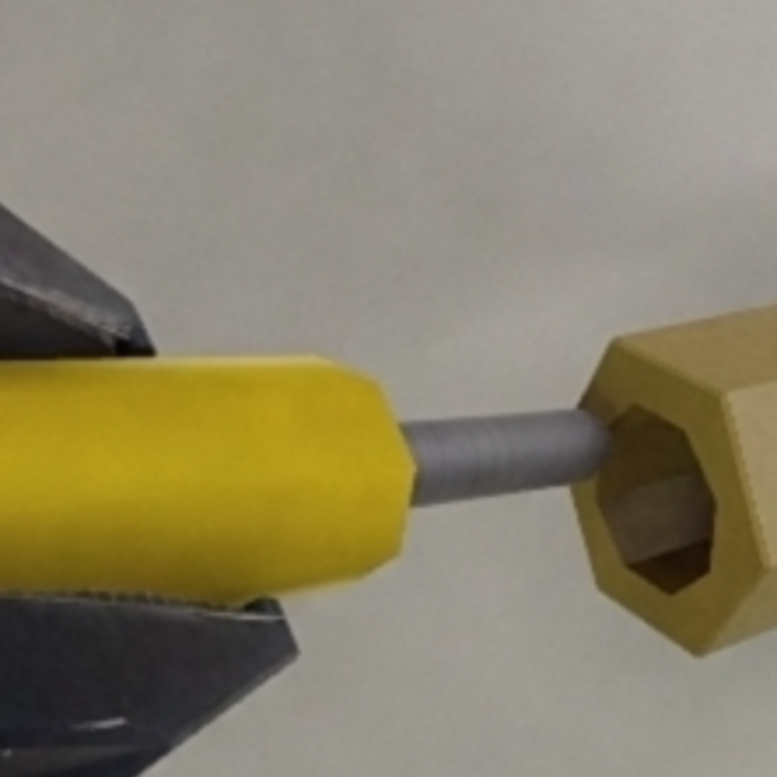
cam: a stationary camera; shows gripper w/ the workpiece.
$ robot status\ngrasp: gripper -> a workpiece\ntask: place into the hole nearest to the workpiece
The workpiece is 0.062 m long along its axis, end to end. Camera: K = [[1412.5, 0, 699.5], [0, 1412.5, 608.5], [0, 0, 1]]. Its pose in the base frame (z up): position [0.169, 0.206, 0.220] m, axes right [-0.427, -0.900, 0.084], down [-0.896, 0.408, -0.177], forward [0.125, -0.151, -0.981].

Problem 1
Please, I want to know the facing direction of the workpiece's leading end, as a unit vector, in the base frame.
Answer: [0.02, -0.67, -0.74]

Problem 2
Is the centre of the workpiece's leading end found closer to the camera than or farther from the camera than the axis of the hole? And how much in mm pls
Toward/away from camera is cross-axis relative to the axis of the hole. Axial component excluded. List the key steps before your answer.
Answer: Leading end at (596, 443), hole at (652, 501)
Gap along the axis ≈ 2.7 mm
Pushed straight in, it lands at (622, 437)
Its miss has a component of 11.9 px farther from the camera
Scale that way ≈ 7.12 px/mm
Offset = 11.9 / 7.12 = 1.7 mm
So: 1.7 mm farther

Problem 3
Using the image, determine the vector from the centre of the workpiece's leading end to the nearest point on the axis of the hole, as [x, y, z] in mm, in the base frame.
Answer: [-6.0, 0.0, 0.0]

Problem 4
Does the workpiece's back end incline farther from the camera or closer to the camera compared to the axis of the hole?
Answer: Closer

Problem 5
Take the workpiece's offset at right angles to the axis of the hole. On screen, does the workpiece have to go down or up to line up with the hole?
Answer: Down

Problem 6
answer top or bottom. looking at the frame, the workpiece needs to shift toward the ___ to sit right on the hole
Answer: bottom

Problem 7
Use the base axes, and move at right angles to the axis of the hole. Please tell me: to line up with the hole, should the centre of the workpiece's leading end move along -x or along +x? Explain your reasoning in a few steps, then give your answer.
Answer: Move down in the image ≈ 5.7 mm, along [-0.96, 0.13, -0.25]
Move farther from the camera ≈ -1.7 mm, along [0.28, 0.45, -0.85]
x: 5.7 × -0.96 + -1.7 × 0.28 = -5.9 mm
So: -x

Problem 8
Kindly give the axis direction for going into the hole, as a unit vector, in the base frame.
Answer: [0.00, -0.88, -0.47]
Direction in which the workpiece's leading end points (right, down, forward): [0.53, -0.16, 0.83]
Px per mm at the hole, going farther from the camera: 7.2
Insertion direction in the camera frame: [0.75, -0.28, 0.60]
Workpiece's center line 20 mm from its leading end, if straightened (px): (378, 500)
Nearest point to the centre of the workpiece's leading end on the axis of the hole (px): (627, 509)
